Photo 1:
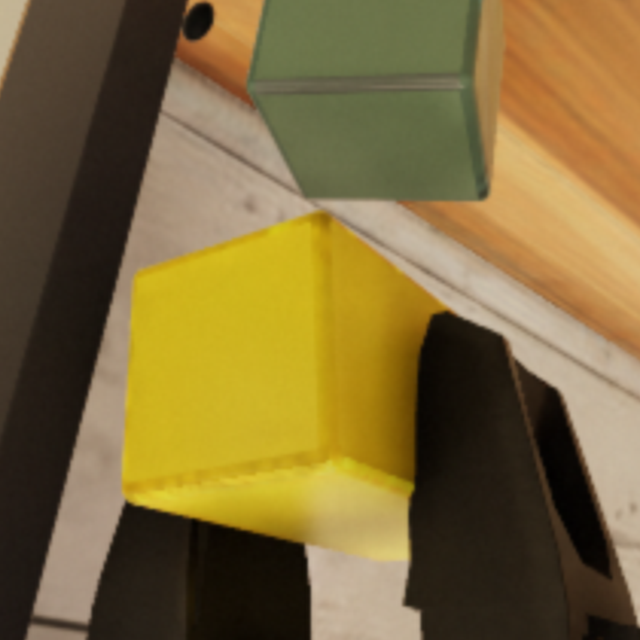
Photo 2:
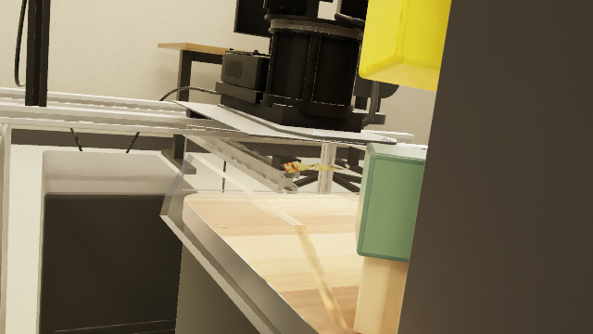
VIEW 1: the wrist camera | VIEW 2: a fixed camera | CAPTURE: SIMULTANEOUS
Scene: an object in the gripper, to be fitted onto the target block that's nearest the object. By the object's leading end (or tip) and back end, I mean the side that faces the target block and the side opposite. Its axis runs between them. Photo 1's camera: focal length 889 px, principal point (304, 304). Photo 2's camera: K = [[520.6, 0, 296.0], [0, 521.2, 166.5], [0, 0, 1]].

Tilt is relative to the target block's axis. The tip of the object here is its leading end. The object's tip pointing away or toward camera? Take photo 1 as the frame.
away

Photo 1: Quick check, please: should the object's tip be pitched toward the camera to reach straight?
Yes

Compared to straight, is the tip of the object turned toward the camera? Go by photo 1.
No

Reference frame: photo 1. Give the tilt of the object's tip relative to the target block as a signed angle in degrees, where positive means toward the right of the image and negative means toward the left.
-10°

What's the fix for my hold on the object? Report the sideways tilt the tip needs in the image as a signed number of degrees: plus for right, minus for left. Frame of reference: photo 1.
10°

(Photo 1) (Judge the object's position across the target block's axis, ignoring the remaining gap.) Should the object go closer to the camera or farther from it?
Closer

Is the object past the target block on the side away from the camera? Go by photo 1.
Yes

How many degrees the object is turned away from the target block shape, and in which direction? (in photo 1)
19° counterclockwise

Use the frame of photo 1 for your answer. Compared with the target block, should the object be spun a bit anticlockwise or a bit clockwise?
clockwise

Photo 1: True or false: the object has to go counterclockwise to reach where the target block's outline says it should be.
False.
